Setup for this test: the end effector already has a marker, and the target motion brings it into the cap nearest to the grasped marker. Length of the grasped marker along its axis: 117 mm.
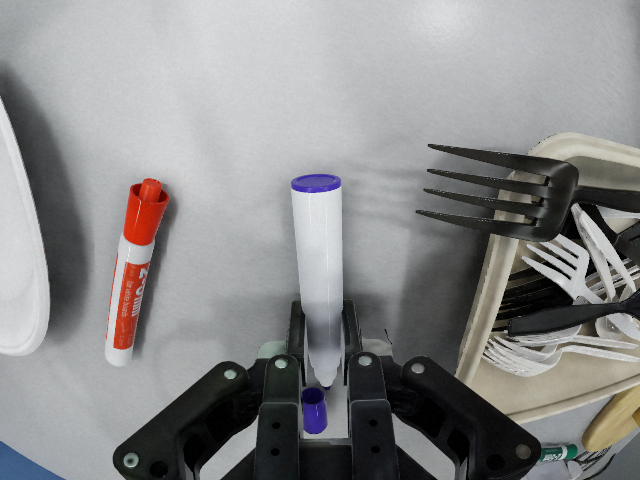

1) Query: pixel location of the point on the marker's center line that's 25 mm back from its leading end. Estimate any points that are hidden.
[325, 358]
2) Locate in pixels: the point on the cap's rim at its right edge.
[322, 395]
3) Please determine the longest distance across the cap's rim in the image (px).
21
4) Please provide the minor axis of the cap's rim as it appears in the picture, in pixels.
16
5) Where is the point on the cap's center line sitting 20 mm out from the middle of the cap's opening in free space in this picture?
[310, 374]
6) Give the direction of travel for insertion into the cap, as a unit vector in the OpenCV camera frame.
[0.03, 0.91, 0.42]
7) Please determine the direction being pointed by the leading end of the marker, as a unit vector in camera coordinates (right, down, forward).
[0.05, 0.90, 0.44]
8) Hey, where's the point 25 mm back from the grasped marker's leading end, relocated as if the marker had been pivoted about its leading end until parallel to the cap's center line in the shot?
[326, 357]
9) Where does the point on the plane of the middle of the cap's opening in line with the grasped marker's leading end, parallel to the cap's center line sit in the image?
[327, 402]
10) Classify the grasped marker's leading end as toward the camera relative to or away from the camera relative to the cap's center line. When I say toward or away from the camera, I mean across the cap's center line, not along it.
toward
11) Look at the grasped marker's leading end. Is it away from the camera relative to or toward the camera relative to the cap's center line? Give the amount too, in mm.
5.3 mm toward
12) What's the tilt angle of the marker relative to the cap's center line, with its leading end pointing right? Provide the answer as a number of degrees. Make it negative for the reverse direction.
1
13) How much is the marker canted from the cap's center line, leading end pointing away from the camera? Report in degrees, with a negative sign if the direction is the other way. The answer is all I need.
1
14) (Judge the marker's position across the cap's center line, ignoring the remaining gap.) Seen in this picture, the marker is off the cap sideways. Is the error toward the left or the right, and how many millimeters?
Toward the right, 9.0 mm
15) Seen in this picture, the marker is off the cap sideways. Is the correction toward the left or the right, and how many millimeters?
Toward the left, 9.0 mm
